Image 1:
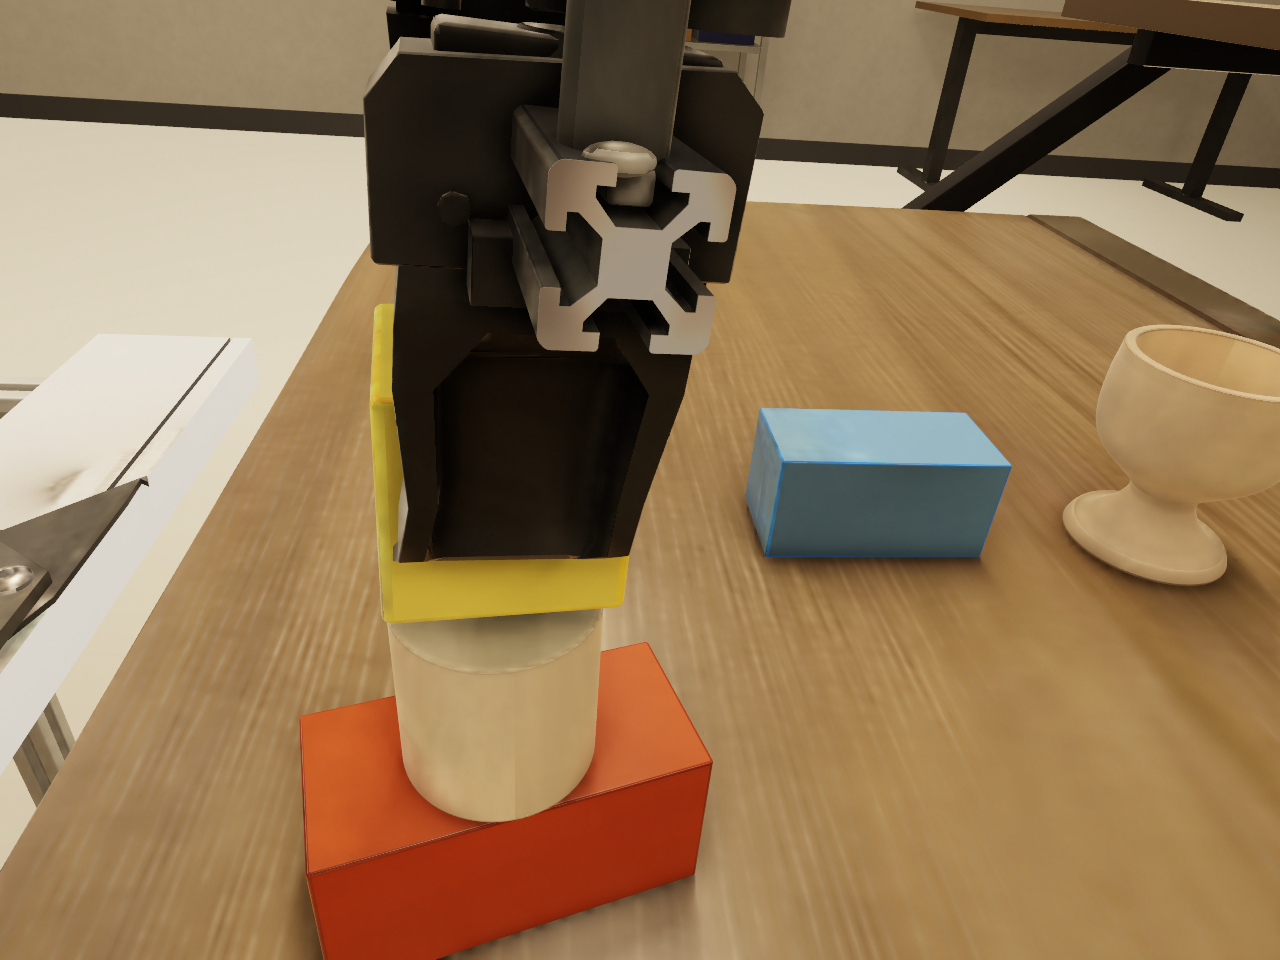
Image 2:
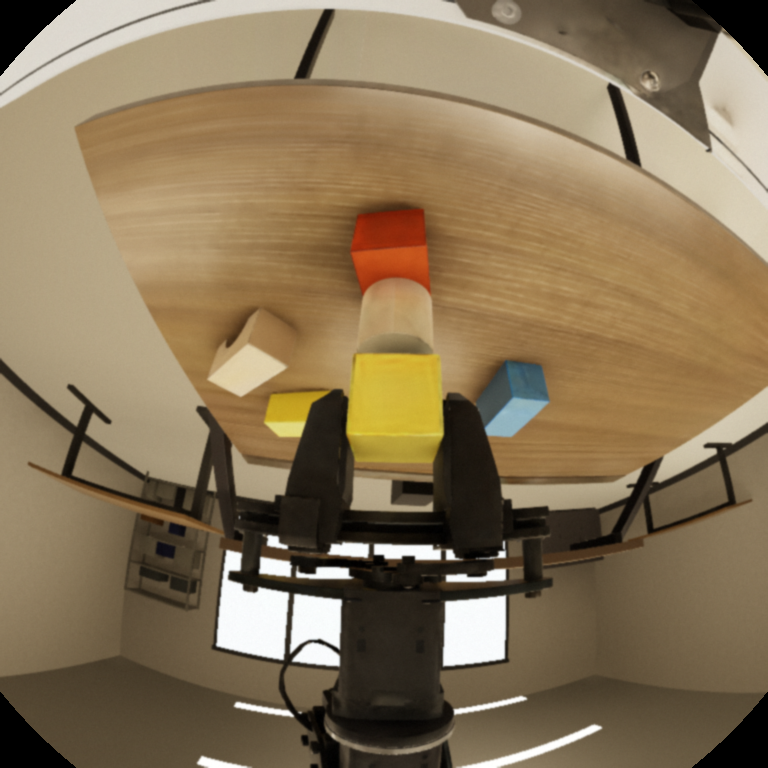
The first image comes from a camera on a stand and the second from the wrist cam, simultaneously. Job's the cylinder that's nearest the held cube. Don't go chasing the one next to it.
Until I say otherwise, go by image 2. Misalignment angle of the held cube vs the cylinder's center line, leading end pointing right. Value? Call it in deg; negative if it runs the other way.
-1
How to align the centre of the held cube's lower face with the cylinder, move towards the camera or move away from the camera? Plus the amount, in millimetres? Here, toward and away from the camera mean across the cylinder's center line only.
towards, 0.1 mm
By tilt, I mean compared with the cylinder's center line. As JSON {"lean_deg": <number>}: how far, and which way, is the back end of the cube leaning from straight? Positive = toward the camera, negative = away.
{"lean_deg": -2}
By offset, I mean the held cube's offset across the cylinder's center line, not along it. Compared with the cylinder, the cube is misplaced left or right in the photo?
Right
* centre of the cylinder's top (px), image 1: (496, 594)
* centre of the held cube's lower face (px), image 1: (496, 547)
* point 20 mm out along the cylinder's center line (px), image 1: (493, 471)
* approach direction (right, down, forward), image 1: [-0.07, 0.84, 0.53]
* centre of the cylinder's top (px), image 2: (395, 358)
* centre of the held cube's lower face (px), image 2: (396, 375)
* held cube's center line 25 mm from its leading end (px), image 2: (395, 439)
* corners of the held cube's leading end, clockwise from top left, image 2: (352, 351), (440, 353), (431, 394), (359, 393)
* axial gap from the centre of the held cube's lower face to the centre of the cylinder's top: 7.5 mm
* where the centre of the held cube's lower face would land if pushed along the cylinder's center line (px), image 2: (396, 358)
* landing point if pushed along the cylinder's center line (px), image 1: (497, 590)
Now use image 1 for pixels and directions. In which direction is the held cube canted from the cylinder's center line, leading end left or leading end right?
left
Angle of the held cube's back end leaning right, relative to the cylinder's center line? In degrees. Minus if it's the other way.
2
